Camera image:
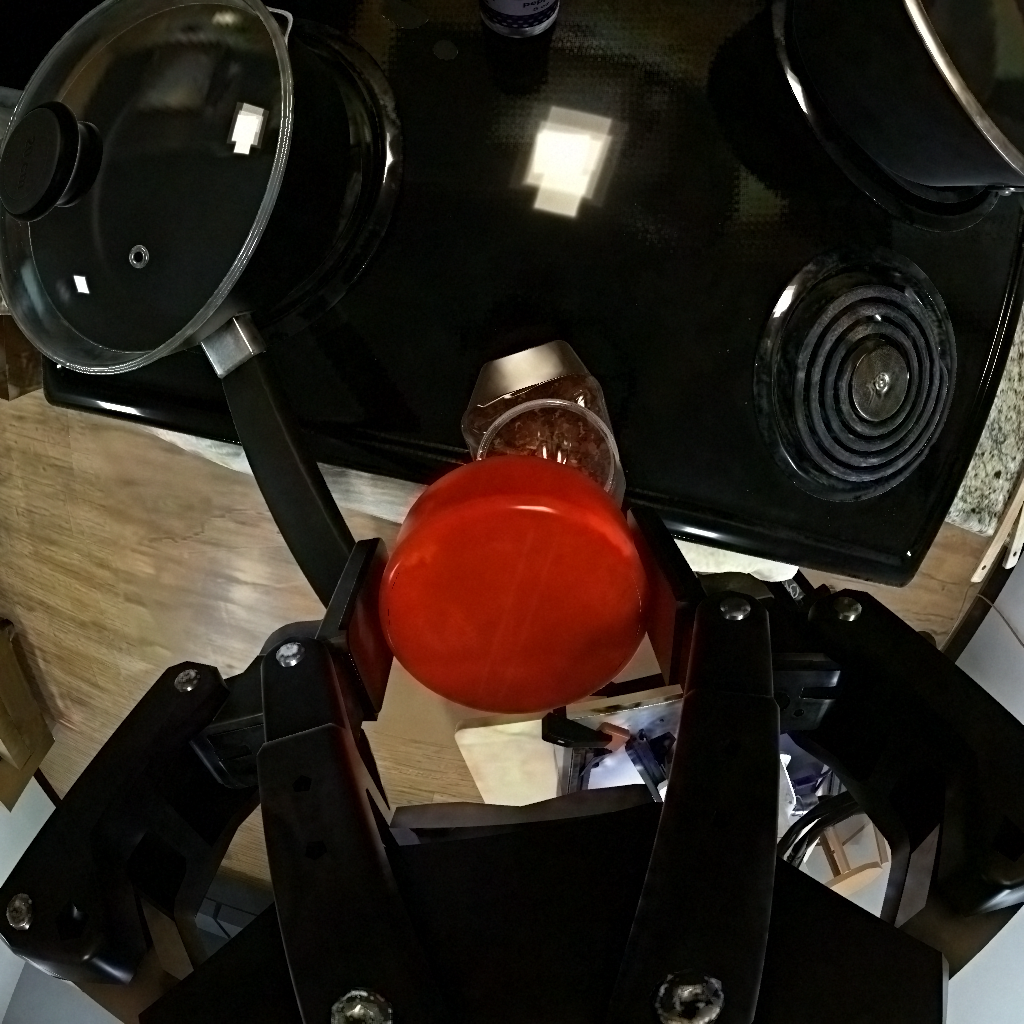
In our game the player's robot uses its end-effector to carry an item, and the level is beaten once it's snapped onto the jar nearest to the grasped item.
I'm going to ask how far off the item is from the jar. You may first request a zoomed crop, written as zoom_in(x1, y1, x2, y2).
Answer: zoom_in(320, 350, 710, 740)
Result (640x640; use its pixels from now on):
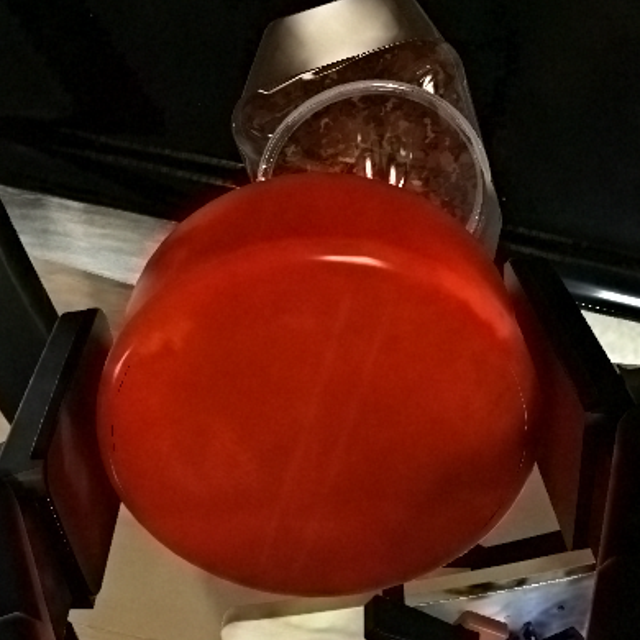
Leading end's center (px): (318, 358)
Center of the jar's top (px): (380, 233)
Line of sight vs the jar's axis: 25°
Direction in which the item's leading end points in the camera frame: [0.01, -0.44, 0.90]
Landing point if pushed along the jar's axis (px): (319, 205)
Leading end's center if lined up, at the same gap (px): (403, 393)
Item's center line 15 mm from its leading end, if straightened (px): (318, 421)
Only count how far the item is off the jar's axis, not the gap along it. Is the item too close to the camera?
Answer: Yes.
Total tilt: 1°
